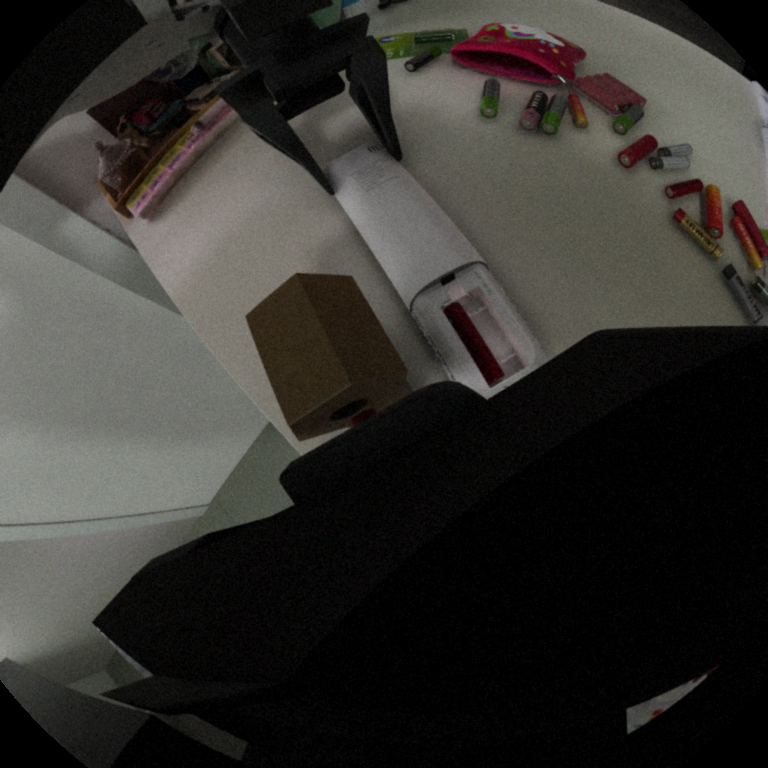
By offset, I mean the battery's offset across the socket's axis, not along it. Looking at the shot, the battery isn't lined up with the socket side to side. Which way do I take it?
Left

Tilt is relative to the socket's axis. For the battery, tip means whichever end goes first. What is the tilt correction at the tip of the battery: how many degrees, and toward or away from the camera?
4.2° toward the camera

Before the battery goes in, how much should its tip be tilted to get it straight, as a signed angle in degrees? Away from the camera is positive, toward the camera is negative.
-4.2°
